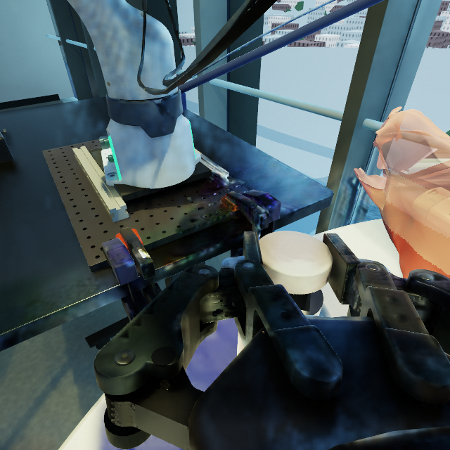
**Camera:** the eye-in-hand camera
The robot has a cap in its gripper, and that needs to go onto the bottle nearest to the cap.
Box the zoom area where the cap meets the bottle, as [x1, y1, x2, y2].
[220, 240, 350, 370]
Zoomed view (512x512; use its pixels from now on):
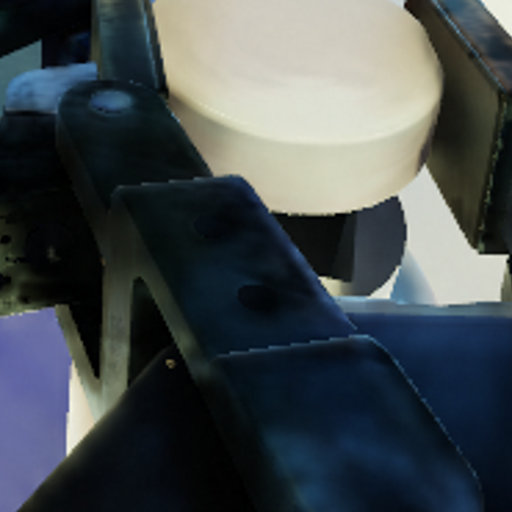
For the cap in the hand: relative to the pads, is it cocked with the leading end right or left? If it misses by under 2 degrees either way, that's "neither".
neither
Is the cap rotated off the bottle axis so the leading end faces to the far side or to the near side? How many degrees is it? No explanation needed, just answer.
near side, 6 degrees
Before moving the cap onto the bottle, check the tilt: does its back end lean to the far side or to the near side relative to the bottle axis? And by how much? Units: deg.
far side, 6 degrees
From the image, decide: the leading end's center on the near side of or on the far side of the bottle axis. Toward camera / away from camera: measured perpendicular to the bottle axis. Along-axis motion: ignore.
far side
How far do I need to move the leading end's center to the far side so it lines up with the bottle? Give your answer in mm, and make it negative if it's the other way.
-4
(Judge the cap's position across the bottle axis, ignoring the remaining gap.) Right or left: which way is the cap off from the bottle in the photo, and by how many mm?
Left, 3 mm
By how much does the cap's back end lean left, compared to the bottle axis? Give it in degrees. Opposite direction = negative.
1
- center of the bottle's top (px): (280, 206)
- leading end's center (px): (278, 113)
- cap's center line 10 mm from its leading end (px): (288, 54)
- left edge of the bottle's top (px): (160, 176)
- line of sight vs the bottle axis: 41 degrees
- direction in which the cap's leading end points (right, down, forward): [-0.02, 0.86, 0.51]
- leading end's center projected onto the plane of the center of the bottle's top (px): (264, 182)
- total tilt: 7 degrees
